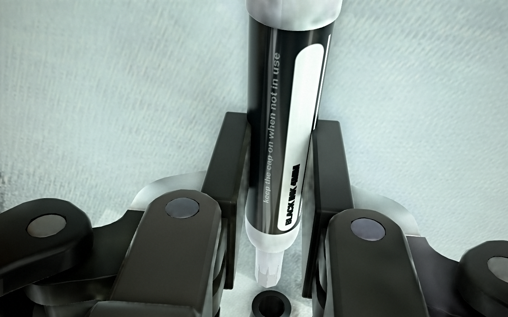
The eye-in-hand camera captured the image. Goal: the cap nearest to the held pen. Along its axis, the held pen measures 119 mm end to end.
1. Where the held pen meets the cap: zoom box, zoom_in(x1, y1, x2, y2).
zoom_in(180, 187, 310, 317)
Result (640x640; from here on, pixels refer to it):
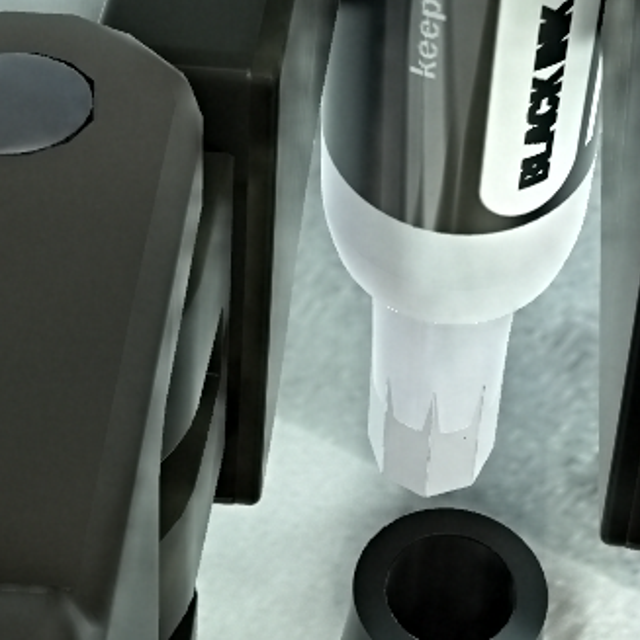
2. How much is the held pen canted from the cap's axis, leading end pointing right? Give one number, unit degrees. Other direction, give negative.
0
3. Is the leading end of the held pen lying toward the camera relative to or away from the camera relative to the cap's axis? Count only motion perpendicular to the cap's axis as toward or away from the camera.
toward
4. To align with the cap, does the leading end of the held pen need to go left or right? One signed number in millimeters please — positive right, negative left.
3
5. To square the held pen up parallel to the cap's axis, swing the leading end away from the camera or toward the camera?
toward
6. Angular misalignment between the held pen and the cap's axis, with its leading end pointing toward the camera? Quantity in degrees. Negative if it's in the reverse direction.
-9
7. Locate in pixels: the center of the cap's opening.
(450, 589)
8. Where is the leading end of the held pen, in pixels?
(430, 439)
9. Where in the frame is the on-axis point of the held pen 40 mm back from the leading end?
(462, 101)
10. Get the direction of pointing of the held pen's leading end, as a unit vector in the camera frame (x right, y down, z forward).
[-0.02, 0.69, 0.72]
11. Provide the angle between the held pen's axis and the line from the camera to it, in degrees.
29°
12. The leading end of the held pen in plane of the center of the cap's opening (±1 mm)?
no
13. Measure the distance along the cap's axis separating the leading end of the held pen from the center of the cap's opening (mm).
19 mm
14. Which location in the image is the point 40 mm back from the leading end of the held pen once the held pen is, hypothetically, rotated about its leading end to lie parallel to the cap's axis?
(474, 25)
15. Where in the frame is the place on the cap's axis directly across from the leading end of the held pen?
(470, 432)
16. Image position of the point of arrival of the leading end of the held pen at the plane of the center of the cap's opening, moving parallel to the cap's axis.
(413, 596)
